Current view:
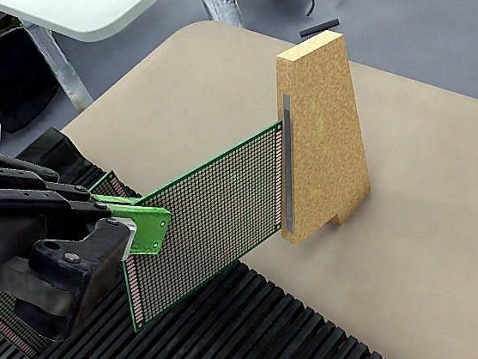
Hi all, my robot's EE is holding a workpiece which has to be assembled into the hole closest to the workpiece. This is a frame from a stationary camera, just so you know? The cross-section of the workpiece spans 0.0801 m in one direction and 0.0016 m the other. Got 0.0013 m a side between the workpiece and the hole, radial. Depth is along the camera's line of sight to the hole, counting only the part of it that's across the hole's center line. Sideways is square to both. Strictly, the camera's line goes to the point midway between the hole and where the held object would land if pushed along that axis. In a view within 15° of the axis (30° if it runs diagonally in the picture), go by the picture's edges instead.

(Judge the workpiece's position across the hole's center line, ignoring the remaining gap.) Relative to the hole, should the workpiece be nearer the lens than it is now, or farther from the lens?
Nearer

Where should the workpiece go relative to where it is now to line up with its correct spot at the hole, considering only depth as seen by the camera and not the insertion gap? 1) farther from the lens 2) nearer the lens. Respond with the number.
2

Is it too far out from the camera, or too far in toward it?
Too far out from the camera, 3.4 mm.

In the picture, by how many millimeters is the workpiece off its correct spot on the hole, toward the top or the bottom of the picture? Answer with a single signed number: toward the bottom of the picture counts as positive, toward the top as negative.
+1.9 mm

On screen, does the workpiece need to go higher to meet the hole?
Yes

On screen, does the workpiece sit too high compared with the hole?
No

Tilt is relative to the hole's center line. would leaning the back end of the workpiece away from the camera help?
yes

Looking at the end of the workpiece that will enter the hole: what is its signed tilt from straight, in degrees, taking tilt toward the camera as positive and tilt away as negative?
-3°

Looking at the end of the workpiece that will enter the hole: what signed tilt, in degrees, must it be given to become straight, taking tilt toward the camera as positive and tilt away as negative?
3°
